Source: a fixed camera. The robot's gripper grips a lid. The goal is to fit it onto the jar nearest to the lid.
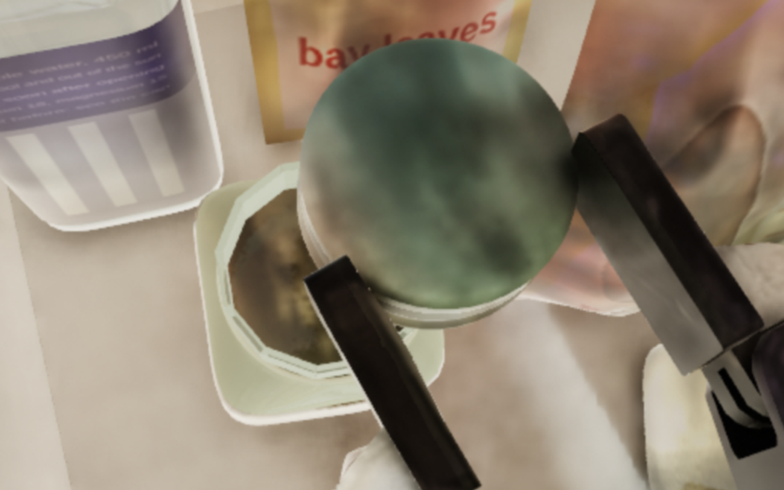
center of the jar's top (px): (326, 262)
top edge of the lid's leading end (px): (424, 74)
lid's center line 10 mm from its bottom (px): (434, 180)
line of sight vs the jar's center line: 12°
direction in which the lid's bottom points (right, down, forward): [-0.06, 0.23, 0.97]
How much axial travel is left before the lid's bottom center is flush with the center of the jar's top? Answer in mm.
Unclear from nearly end-on: about 1 to 20 mm. A side view would help.
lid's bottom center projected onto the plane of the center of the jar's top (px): (419, 213)
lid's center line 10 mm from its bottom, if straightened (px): (435, 182)
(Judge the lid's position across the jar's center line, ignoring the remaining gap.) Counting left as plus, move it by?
17 mm
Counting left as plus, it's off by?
-17 mm
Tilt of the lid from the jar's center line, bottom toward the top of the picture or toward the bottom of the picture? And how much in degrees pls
down, 1°
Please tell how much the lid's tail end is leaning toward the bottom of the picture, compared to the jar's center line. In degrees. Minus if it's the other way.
-1
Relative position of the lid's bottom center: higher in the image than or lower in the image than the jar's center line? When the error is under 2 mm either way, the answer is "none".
higher
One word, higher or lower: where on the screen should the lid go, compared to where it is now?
lower
